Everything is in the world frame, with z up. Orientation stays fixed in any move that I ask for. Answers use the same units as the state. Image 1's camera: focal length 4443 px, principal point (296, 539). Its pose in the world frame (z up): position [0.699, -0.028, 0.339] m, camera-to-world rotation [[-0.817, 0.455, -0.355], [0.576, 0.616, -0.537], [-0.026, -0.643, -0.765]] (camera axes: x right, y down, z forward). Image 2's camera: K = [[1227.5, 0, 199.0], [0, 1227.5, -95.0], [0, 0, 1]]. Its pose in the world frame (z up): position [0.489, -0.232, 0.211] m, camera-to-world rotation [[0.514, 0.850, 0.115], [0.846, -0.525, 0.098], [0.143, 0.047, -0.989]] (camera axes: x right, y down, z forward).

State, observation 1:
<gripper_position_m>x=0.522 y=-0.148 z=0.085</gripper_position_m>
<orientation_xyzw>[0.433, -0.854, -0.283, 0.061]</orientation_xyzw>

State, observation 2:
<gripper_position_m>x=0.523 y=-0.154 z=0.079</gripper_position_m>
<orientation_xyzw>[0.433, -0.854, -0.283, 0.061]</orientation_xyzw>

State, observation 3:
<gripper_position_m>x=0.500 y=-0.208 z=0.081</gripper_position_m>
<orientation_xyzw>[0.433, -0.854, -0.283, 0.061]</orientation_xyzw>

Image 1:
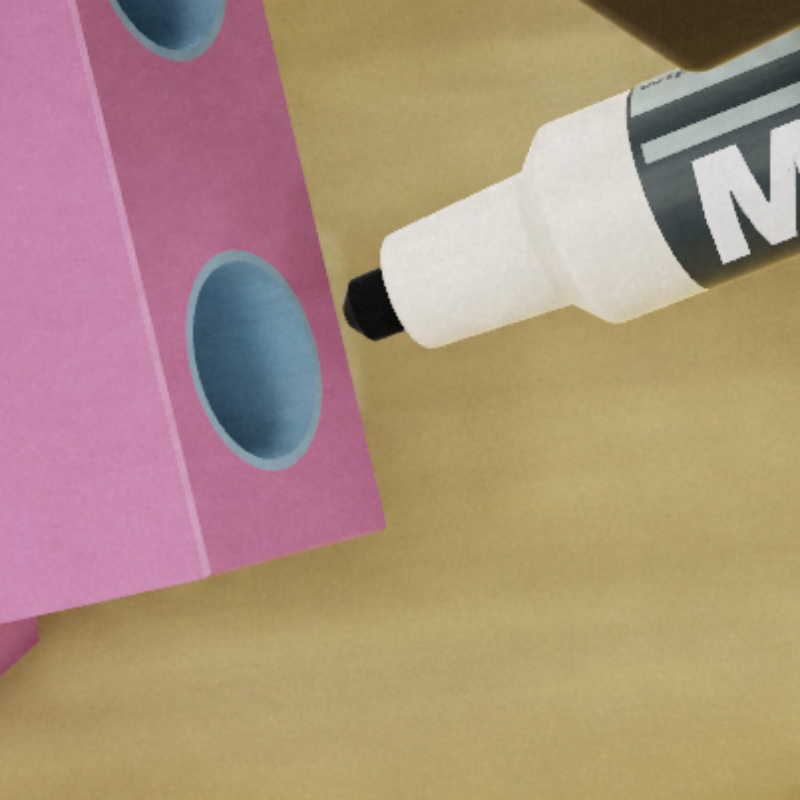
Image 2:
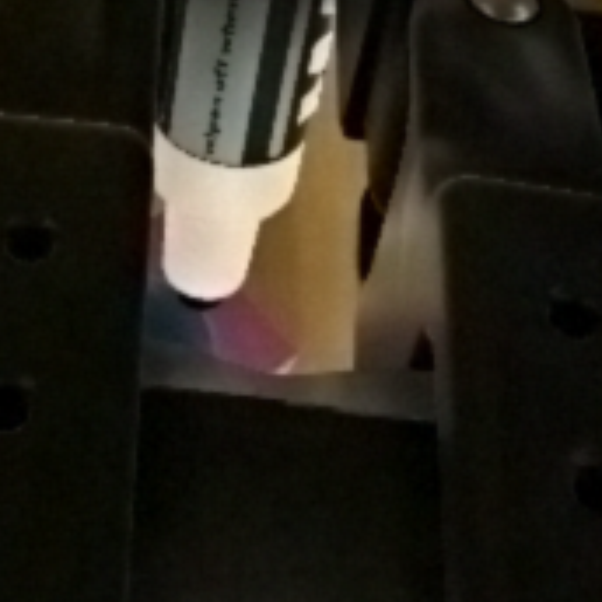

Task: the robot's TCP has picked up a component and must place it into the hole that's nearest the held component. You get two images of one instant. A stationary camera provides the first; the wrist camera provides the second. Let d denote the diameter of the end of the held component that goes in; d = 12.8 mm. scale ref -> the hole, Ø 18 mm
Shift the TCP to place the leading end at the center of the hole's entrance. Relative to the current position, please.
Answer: x=0.004 y=-0.009 z=-0.010

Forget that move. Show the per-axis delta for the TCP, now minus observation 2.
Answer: x=-0.023 y=-0.054 z=0.002

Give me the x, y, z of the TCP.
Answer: x=0.500 y=-0.208 z=0.081

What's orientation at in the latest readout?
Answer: [0.433, -0.854, -0.283, 0.061]
